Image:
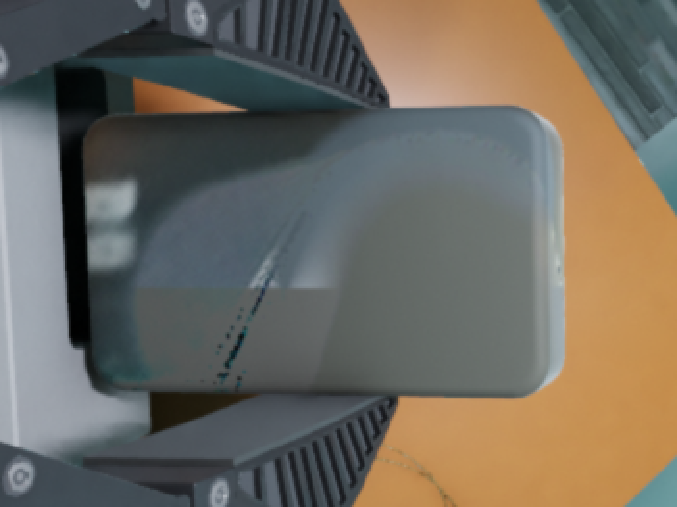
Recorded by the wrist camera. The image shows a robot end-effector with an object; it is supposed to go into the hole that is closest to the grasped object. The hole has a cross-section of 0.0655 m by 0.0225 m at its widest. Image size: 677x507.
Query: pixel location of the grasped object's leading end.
(112, 254)
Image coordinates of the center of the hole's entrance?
(88, 204)
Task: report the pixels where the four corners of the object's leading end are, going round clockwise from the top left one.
(75, 128), (135, 138), (145, 366), (88, 377)
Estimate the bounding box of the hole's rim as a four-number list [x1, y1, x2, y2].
[52, 49, 119, 351]
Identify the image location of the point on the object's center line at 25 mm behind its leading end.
(212, 253)
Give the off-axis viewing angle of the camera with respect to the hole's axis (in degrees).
64.5
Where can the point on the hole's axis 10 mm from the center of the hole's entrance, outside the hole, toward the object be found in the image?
(135, 204)
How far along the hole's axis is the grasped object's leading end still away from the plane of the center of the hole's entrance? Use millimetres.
5.4 mm
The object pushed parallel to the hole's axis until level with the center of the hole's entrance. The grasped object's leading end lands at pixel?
(87, 254)
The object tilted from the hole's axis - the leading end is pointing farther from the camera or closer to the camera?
farther
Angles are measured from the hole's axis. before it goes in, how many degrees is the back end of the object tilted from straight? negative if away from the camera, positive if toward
+15.5°
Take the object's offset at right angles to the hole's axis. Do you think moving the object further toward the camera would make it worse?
Yes
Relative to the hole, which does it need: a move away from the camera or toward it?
away
